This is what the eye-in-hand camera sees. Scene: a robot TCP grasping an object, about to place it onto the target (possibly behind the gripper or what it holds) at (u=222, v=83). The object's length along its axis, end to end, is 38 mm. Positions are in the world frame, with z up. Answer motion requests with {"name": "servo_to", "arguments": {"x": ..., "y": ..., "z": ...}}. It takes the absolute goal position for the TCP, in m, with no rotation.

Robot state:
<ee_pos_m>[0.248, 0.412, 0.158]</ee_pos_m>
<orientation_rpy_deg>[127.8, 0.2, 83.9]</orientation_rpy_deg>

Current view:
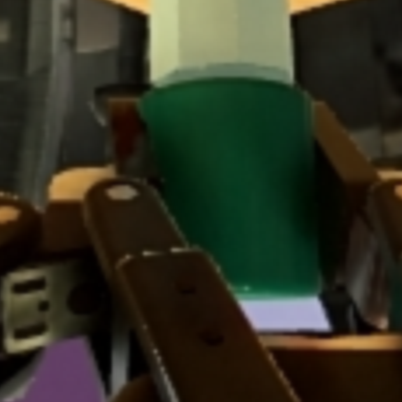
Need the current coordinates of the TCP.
[0.248, 0.412, 0.158]
